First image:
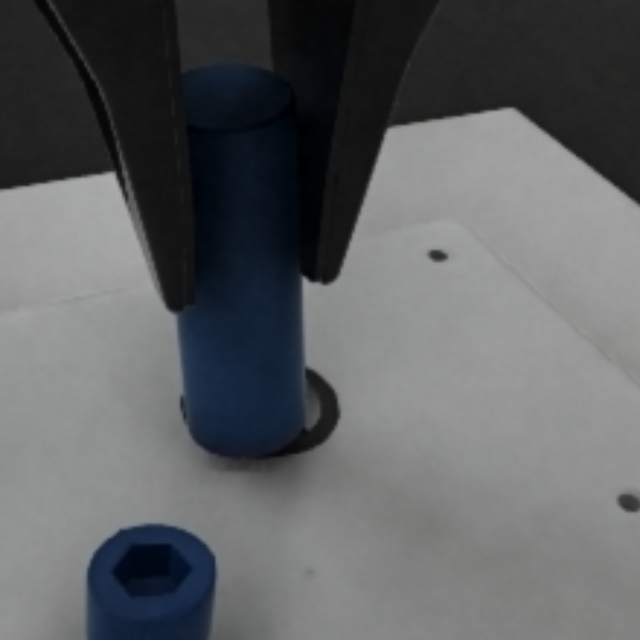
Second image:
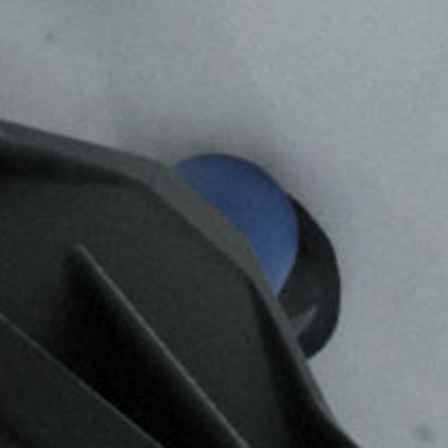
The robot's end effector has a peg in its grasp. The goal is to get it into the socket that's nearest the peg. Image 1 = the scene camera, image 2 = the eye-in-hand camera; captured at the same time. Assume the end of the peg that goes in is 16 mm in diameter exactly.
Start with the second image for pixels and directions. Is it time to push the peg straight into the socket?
Not yet. Tilt the peg's tail end 5° left and 6° down in the image, pivoting on its leading end. Move the peg 1.3 mm right and 5.8 mm down in the image. Then push it straight in.
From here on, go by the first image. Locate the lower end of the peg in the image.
(247, 418)
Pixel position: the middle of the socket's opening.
(260, 403)
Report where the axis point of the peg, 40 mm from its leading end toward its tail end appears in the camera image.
(229, 167)
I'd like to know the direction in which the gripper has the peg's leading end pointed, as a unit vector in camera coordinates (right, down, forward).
[-0.03, 0.84, 0.54]
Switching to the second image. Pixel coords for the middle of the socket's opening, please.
(236, 276)
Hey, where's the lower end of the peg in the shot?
(220, 229)
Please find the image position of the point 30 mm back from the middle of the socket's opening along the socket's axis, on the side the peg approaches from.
(141, 412)
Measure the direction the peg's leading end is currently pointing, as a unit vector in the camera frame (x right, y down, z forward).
[0.33, -0.11, 0.94]
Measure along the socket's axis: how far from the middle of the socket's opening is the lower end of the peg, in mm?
2.0 mm
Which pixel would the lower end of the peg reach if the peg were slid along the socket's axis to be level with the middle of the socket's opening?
(225, 221)
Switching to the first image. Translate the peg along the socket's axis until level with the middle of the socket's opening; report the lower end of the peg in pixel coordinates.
(246, 430)
